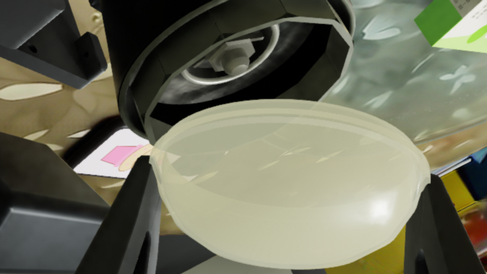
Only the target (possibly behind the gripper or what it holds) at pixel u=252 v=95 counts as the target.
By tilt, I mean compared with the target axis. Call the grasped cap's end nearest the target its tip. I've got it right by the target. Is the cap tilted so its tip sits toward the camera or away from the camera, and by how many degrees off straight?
Tip away from the camera, 8°

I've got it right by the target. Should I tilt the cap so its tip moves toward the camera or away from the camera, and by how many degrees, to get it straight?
Tip toward the camera, 8°

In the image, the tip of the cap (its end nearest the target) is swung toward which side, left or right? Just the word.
right

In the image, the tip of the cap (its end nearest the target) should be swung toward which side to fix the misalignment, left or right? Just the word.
left

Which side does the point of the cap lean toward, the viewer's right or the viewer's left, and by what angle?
The viewer's right, 26°
